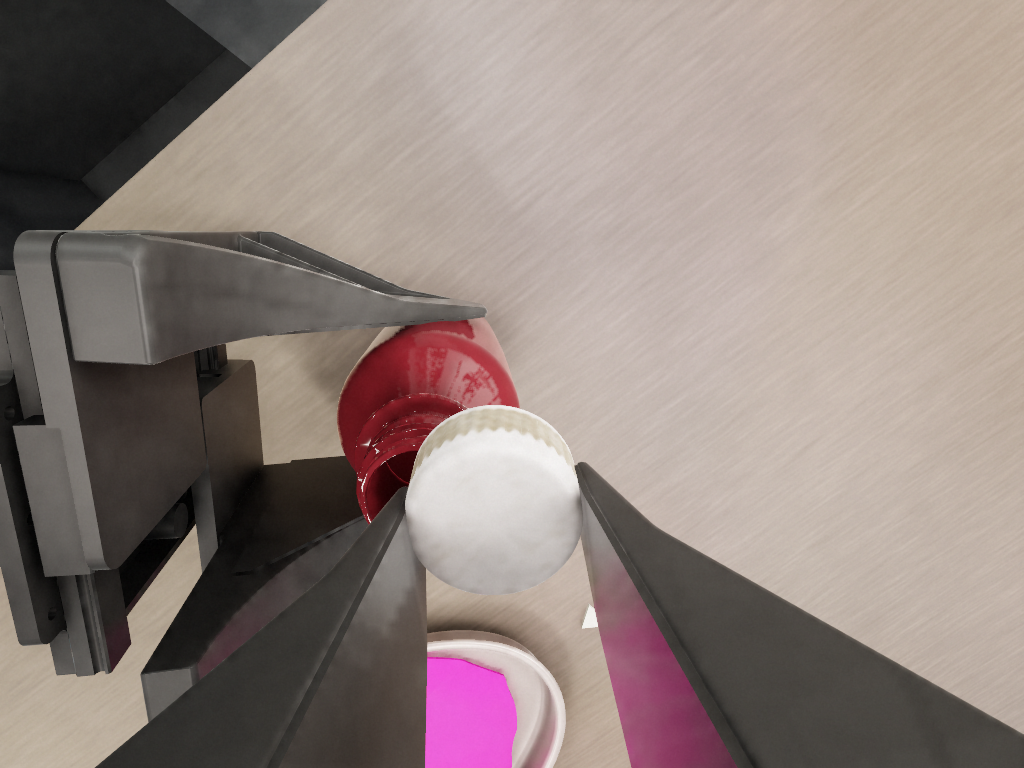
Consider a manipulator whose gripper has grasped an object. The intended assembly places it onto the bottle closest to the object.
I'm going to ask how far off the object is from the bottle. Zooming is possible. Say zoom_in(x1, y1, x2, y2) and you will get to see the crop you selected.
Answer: zoom_in(240, 220, 740, 720)
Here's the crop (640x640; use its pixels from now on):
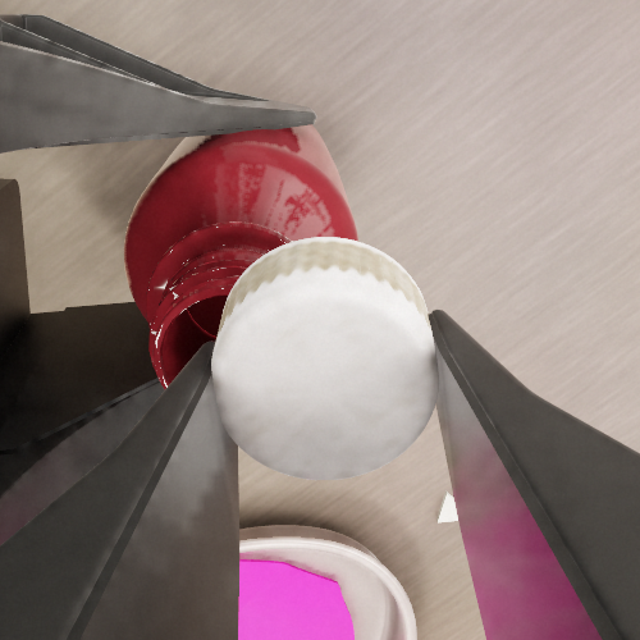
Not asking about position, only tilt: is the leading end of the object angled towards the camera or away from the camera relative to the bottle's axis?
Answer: Towards
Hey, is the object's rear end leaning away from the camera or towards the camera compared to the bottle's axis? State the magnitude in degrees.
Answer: Away, 4.4°
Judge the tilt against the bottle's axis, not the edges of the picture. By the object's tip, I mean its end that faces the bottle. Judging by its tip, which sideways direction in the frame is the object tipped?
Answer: Right
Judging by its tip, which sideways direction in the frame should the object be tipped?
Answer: Left
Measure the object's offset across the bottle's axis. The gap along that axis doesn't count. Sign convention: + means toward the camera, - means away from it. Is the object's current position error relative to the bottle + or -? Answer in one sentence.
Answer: The error is +.
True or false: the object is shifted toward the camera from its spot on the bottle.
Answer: True
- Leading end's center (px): (325, 331)
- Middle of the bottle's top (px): (228, 356)
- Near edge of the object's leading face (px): (330, 235)
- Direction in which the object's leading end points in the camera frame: [-0.03, -0.34, 0.94]
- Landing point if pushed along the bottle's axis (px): (321, 301)
